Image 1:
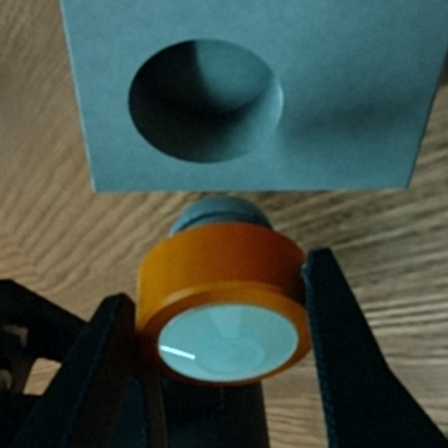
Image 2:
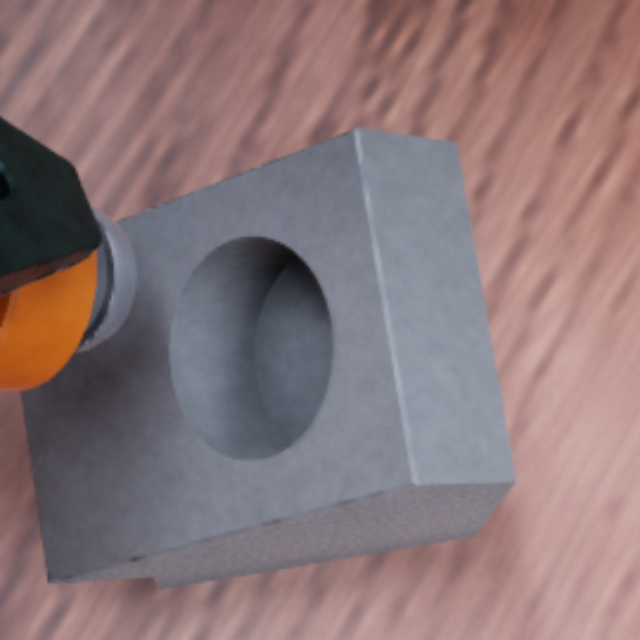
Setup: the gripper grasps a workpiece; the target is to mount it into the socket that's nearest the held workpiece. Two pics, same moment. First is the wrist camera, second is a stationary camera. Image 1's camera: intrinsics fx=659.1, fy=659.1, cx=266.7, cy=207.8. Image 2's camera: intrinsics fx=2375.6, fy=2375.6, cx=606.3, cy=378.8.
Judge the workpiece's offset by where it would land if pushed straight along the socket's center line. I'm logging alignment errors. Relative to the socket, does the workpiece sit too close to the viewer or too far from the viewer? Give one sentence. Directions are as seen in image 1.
It sits too far from the viewer.

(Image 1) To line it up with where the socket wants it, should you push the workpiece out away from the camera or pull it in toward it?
Pull in

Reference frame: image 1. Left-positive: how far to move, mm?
2.4 mm
